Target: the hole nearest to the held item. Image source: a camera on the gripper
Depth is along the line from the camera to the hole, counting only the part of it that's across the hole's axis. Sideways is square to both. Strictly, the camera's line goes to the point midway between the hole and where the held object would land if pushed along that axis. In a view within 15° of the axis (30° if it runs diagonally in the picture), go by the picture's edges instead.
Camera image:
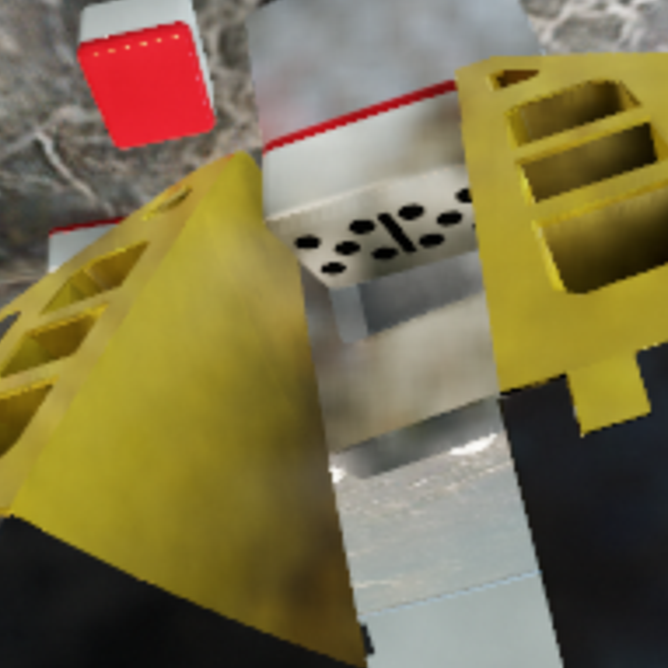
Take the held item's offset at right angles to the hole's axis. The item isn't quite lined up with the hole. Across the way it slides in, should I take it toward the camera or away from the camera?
toward
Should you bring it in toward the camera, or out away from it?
In toward the camera
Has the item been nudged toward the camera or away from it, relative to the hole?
Away from it
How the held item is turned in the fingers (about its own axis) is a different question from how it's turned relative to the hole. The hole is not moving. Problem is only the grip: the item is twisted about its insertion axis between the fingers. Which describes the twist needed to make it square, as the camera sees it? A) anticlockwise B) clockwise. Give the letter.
A
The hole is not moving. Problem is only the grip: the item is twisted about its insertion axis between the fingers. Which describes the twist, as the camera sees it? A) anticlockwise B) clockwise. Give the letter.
B
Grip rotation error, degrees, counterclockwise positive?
-2°
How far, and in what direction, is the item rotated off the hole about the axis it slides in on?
7 degrees clockwise
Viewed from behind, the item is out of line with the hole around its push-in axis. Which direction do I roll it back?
Counterclockwise
